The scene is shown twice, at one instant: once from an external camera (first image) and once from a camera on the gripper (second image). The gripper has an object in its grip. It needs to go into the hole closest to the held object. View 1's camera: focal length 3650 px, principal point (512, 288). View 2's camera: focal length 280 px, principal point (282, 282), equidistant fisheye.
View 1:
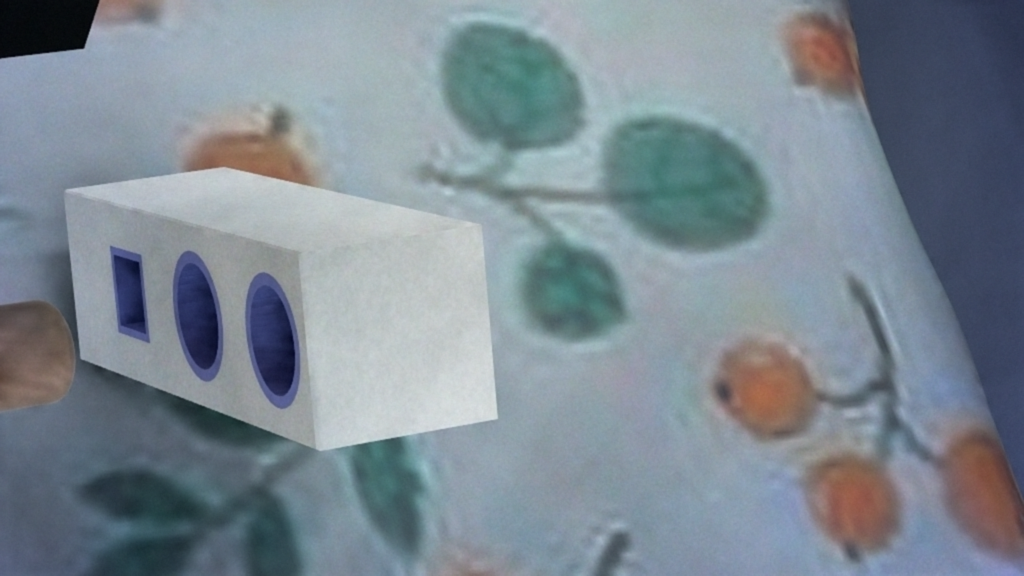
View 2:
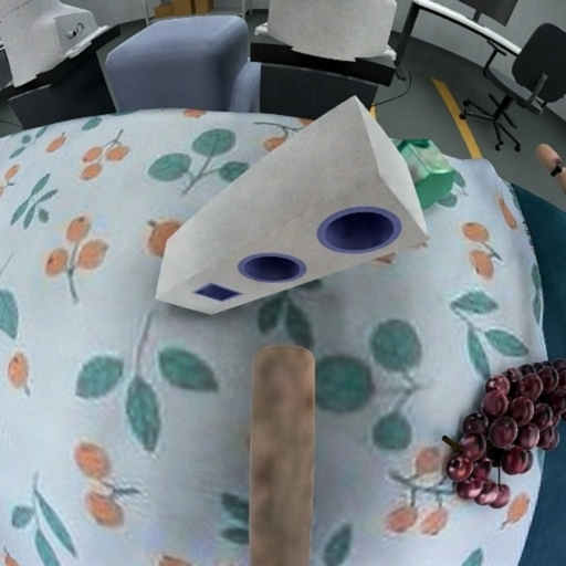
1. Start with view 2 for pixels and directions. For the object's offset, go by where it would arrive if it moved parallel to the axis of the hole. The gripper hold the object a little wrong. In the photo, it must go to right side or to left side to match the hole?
Left side

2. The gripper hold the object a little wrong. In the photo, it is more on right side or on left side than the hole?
Right side

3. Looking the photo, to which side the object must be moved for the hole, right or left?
Left

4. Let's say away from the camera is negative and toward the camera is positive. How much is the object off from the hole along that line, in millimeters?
+3.3 mm

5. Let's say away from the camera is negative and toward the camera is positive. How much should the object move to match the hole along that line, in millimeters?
-3.3 mm

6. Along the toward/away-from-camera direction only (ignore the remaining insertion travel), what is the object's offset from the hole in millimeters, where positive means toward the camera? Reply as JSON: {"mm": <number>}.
{"mm": 3.3}
